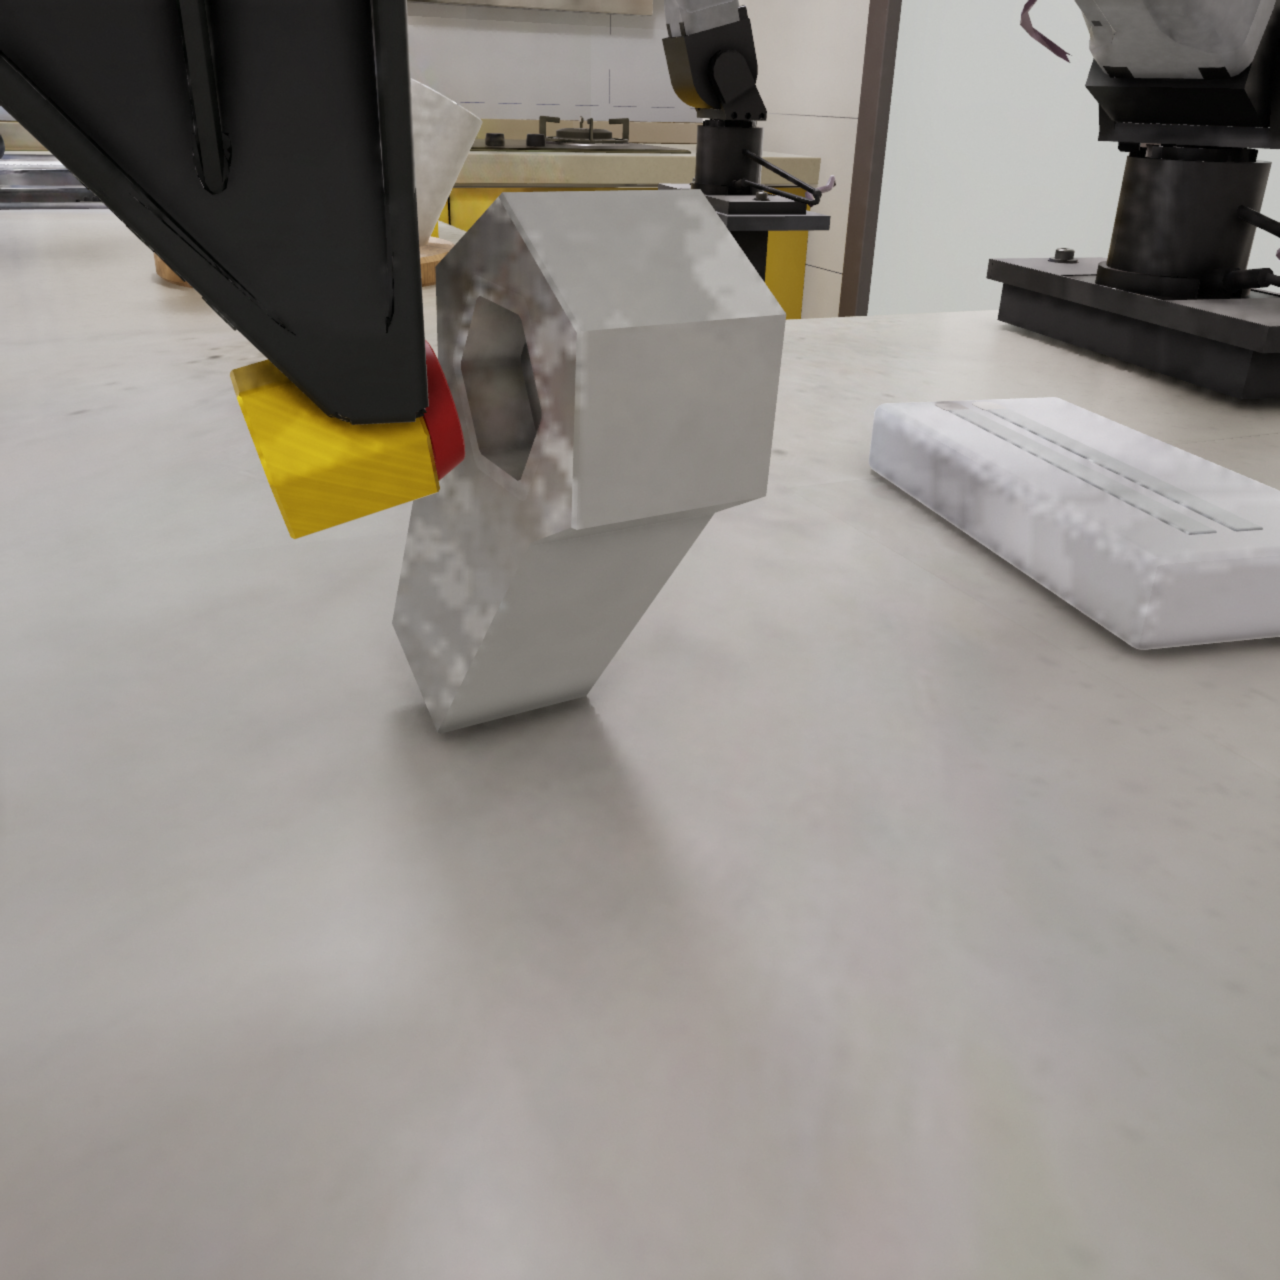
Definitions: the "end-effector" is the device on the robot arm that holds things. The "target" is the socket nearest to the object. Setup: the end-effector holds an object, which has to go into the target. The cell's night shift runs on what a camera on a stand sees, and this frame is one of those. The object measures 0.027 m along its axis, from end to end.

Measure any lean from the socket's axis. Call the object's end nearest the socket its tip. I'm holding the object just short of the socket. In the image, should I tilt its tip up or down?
Down

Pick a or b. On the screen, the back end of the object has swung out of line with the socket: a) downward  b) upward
a

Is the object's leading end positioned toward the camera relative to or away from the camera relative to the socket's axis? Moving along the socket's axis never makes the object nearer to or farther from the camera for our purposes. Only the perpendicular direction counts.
away

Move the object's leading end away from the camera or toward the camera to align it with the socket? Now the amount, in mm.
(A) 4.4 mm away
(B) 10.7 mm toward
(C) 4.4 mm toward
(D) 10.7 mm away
C

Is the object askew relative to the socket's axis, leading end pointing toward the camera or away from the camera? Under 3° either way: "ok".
toward

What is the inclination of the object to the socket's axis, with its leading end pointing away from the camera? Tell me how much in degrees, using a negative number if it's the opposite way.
-14

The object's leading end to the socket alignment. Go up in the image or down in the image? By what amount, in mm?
up, 0.6 mm

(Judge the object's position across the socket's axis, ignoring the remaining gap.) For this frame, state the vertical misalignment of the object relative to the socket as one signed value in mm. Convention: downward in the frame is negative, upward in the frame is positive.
-0.6 mm
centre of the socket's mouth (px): (498, 388)
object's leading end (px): (444, 399)
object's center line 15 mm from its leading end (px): (343, 430)
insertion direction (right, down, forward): [0.85, -0.20, 0.48]
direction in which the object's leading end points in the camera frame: [0.91, -0.34, 0.23]
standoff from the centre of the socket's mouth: 6.8 mm
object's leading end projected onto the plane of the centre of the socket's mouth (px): (487, 394)
